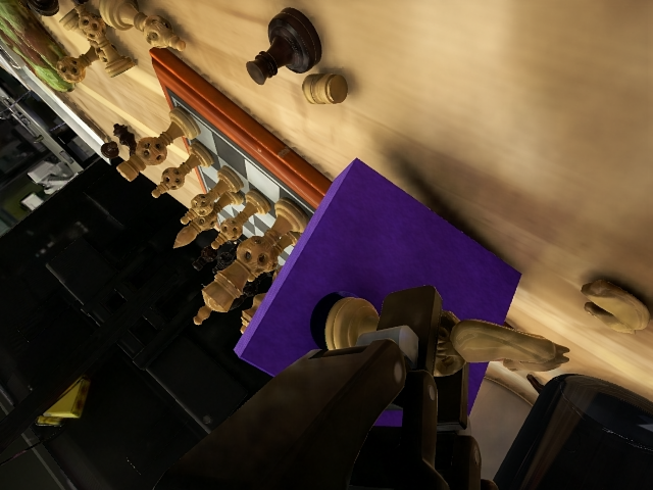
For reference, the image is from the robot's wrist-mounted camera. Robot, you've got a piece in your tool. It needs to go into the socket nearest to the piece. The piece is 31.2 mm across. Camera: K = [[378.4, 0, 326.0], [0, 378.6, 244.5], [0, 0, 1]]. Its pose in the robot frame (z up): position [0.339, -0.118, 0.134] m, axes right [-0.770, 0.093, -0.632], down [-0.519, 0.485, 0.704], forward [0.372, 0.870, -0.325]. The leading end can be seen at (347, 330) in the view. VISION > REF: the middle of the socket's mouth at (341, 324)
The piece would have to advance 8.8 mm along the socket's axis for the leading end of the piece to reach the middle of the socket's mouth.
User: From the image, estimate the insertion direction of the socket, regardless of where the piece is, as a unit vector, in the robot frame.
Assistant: [0.50, 0.86, 0.00]
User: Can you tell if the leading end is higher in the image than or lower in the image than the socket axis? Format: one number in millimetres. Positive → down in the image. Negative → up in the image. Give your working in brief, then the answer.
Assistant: Leading end at (347, 330), socket at (341, 324)
Gap along the axis ≈ 8.8 mm
Pushed straight in, it lands at (341, 329)
Its miss has a component of 5.8 px down in the image
Scale that way ≈ 2.1 px/mm
Offset = 5.8 / 2.1 = 2.8 mm
Final answer: 2.8
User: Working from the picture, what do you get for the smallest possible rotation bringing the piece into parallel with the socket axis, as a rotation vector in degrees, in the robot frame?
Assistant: [-14, 8, 20]
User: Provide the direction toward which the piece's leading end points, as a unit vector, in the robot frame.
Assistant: [0.75, 0.61, 0.26]
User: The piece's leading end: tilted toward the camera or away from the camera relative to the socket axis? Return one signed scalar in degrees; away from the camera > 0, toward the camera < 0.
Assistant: -26
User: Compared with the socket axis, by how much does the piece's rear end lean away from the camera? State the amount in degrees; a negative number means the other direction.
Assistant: 26
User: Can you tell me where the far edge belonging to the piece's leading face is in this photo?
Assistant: (369, 334)
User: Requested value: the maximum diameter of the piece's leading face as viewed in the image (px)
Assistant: 68 px
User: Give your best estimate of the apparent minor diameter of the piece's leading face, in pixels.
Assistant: 46 px
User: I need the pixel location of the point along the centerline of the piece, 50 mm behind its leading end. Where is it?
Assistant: (446, 340)
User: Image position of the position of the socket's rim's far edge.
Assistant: (371, 328)
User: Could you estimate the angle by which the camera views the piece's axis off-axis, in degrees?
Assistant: 47°
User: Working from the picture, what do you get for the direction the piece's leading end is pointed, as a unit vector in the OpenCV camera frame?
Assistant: [-0.69, 0.09, 0.72]
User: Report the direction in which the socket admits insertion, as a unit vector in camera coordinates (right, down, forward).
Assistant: [-0.31, 0.16, 0.94]
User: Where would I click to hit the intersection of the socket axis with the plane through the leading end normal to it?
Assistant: (348, 324)
